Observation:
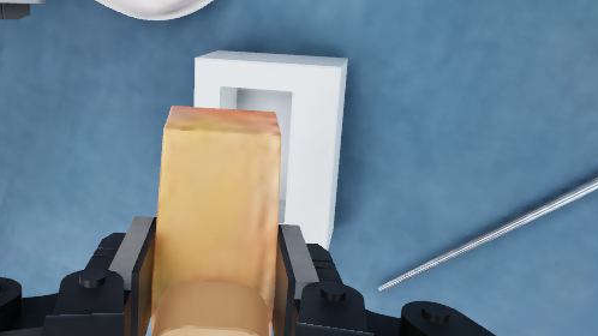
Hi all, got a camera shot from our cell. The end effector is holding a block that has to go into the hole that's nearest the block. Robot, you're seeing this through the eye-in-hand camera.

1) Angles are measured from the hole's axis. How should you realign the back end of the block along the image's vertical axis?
Tilt it up
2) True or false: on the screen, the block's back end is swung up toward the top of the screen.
False
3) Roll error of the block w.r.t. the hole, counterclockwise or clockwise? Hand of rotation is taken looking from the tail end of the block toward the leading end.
clockwise
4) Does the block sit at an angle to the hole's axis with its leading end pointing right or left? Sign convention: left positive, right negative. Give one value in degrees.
14.8
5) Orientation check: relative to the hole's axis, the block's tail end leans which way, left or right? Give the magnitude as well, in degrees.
right, 14.8°
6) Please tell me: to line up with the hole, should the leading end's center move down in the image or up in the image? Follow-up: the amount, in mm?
down, 14 mm
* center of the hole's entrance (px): (252, 155)
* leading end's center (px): (218, 204)
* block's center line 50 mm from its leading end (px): (213, 303)
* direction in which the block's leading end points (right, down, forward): [0.01, -0.35, 0.94]
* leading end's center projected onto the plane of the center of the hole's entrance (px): (279, 130)
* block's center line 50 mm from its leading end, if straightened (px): (156, 278)
